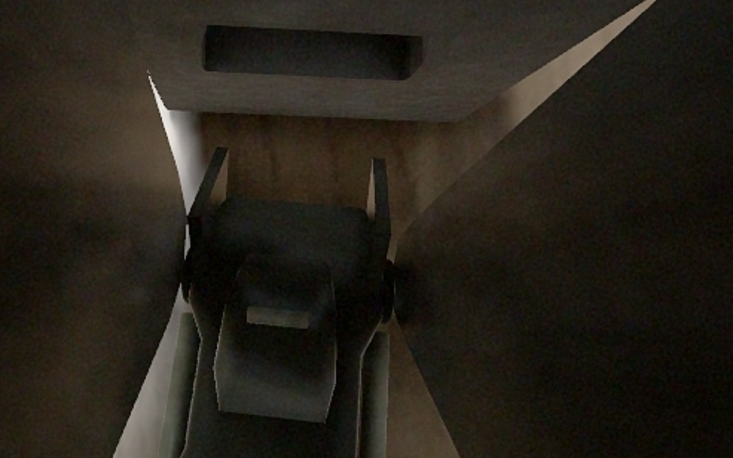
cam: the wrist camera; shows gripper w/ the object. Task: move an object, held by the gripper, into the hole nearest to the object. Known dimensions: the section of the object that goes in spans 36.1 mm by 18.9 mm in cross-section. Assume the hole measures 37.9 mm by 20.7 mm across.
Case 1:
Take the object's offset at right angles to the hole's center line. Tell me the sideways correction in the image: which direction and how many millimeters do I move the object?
Right, 2 mm
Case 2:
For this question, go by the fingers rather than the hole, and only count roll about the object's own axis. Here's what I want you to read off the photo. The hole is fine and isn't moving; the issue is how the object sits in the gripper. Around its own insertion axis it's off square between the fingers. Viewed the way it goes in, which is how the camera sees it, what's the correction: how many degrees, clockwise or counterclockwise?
9.2 degrees clockwise
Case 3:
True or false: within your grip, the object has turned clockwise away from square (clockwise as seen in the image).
False
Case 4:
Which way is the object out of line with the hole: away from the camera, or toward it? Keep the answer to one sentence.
It is out of line away from the camera.
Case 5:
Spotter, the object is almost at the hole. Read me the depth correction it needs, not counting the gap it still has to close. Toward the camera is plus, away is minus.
+11 mm
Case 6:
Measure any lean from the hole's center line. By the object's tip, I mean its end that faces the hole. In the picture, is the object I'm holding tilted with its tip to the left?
No
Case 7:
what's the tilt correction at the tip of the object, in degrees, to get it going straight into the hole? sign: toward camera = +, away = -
+9.4°
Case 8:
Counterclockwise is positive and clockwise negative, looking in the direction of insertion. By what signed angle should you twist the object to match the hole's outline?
-9.1°
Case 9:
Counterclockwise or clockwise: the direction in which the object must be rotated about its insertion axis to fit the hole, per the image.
clockwise
